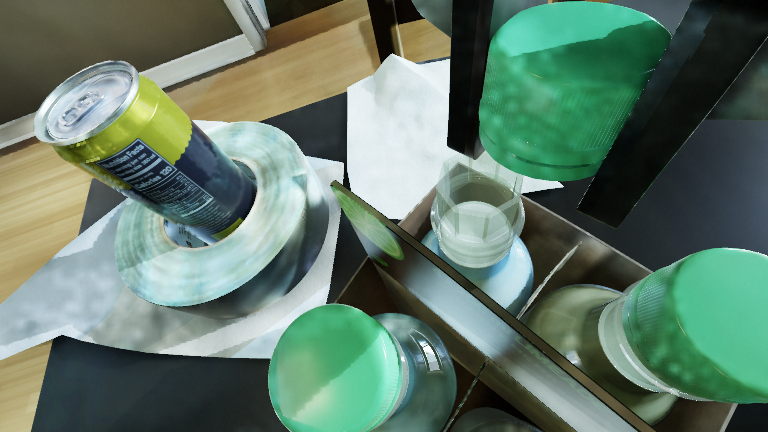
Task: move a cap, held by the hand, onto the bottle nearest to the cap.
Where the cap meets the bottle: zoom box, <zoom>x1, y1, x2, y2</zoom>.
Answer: <zoom>360, 0, 690, 330</zoom>
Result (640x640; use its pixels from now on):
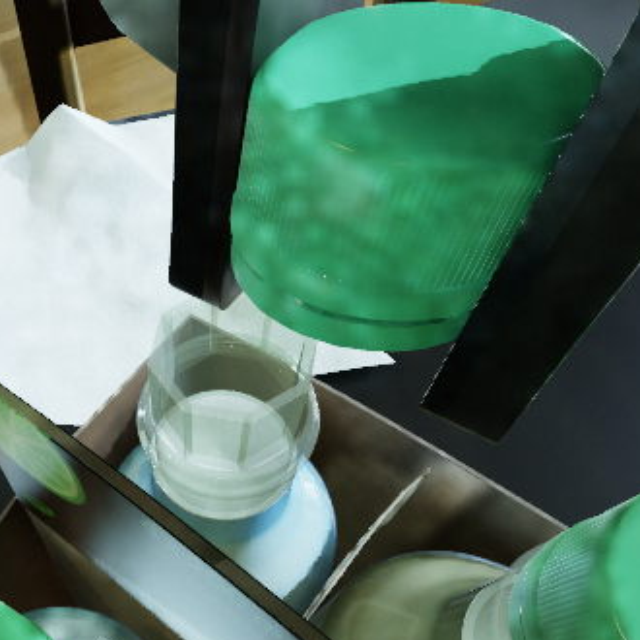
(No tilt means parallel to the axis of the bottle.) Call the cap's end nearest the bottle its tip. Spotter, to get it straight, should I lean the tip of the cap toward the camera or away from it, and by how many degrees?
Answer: Away from the camera, 10°
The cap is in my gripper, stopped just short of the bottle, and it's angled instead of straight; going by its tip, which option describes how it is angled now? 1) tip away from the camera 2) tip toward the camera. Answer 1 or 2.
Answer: 2
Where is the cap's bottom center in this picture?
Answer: (361, 258)
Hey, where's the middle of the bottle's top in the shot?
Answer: (231, 349)
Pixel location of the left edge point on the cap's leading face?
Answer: (232, 242)
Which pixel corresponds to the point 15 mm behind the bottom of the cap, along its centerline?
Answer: (411, 111)
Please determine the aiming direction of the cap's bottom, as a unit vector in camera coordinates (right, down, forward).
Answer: [0.12, 0.60, 0.79]
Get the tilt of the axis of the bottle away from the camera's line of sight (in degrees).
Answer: 33°
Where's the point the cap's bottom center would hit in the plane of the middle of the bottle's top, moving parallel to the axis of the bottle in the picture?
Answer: (331, 347)
